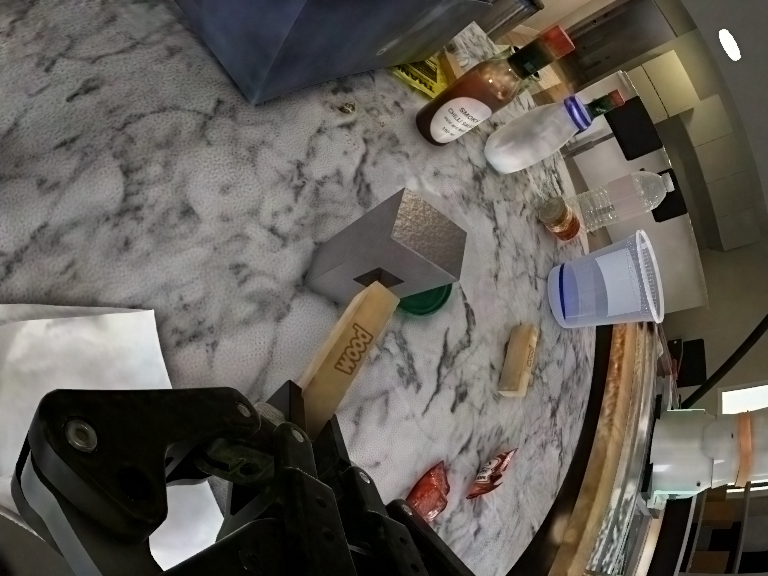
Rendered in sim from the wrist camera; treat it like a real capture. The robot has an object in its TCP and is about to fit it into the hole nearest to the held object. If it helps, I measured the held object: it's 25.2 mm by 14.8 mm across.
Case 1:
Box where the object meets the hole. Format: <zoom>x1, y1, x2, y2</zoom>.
<zoom>220, 190, 510, 480</zoom>
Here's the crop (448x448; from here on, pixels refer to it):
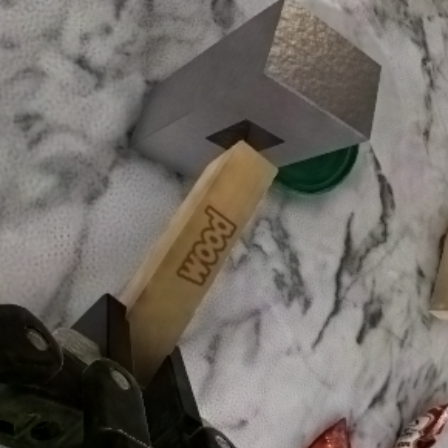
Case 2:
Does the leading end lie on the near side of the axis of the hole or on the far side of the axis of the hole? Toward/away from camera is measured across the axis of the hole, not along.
Near side
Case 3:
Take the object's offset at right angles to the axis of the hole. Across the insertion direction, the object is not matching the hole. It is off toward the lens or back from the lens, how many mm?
Toward the lens, 15.0 mm.
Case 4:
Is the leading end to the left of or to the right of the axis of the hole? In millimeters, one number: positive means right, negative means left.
2.1
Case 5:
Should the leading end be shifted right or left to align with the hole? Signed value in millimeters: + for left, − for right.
2.1
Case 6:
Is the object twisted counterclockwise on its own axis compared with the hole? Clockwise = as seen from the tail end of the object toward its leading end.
Yes
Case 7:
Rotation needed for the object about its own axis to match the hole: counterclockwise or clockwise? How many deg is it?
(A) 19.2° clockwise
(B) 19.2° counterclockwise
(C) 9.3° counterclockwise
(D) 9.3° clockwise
D
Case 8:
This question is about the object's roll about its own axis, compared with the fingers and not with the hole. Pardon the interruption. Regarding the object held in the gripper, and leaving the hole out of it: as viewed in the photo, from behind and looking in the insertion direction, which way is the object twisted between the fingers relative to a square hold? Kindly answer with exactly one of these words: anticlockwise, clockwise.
anticlockwise
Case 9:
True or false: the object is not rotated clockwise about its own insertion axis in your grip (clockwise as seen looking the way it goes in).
True
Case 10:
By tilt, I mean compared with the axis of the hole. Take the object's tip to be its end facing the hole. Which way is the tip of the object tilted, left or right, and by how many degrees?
Right, 14.1 degrees
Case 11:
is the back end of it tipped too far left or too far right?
left
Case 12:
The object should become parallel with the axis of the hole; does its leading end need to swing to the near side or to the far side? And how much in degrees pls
8.8° to the near side
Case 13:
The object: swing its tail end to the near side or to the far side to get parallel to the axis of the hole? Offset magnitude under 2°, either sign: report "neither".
Far side
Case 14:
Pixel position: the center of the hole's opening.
(243, 139)
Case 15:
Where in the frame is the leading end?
(242, 166)
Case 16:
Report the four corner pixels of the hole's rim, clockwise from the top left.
(204, 137), (246, 118), (286, 141), (240, 157)
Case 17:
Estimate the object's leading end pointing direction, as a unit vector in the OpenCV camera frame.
[0.45, -0.72, 0.53]
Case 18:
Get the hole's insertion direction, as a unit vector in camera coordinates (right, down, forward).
[0.25, -0.88, 0.41]
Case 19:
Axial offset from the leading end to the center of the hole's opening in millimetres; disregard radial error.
16.0 mm
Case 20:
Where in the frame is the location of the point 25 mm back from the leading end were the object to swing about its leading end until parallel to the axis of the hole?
(221, 240)
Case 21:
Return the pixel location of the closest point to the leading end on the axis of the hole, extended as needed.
(231, 180)
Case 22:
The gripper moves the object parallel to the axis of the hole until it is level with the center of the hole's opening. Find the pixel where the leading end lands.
(254, 123)
